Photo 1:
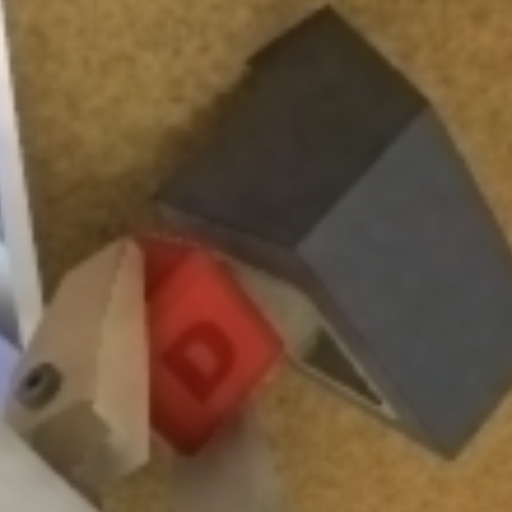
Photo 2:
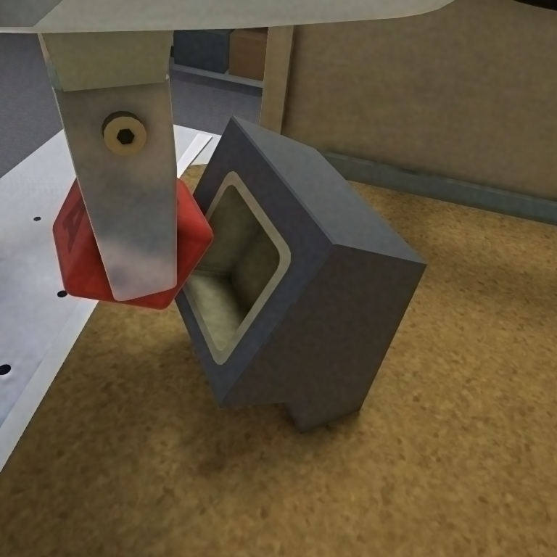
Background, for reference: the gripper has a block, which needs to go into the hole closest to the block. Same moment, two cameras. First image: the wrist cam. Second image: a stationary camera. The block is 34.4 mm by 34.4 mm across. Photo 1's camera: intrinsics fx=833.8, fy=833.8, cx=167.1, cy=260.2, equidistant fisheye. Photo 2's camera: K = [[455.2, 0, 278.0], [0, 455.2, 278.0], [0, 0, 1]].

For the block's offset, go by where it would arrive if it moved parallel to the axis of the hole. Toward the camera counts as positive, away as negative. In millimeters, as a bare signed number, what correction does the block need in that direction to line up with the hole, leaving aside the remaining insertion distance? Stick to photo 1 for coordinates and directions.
-3

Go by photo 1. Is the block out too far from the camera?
No

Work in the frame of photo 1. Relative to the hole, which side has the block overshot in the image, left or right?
Left

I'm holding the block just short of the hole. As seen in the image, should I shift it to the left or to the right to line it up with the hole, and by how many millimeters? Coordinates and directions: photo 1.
To the right, 21 mm

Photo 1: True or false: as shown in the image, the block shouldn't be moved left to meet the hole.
True

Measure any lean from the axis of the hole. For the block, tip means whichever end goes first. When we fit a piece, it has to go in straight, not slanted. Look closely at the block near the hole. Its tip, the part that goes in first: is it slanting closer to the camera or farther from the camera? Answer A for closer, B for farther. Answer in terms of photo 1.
B

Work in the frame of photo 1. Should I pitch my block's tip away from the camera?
No.

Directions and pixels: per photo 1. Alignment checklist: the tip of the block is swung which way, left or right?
left
